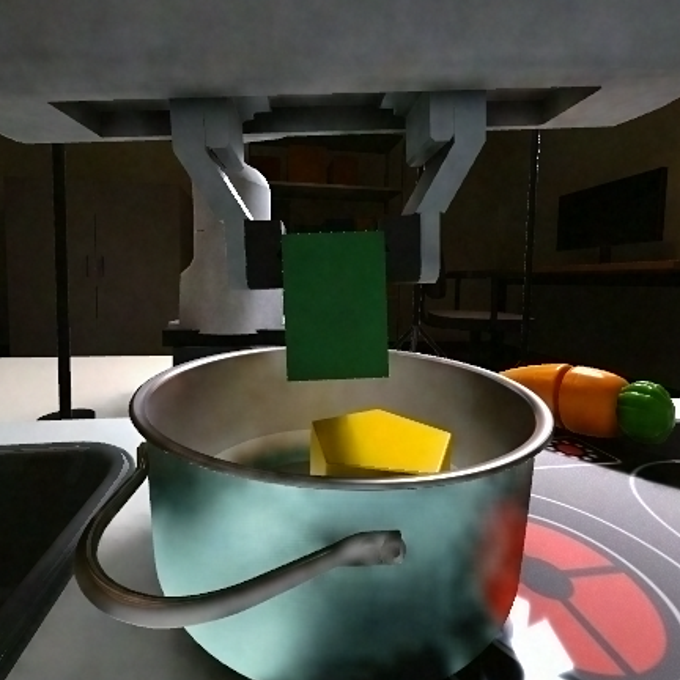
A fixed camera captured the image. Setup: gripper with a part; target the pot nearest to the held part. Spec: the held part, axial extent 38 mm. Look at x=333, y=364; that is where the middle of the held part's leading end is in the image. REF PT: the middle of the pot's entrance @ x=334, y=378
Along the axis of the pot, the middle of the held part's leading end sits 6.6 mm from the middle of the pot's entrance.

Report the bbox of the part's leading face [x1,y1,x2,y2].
[287, 352, 389, 381]

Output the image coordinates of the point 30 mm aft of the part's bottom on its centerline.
x=329, y=267

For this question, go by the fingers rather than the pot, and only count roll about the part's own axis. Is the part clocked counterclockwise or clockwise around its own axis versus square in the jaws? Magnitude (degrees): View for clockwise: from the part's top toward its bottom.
0°

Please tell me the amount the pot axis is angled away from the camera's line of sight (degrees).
74°

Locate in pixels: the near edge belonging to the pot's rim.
x=334, y=473

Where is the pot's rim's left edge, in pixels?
x=166, y=373

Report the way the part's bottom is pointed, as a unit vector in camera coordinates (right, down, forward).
[0.04, 1.00, 0.03]

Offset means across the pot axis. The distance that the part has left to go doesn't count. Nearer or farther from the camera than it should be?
nearer

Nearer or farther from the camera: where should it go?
farther

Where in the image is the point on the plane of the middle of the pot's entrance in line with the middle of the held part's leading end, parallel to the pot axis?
x=332, y=385

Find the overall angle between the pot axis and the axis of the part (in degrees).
3°
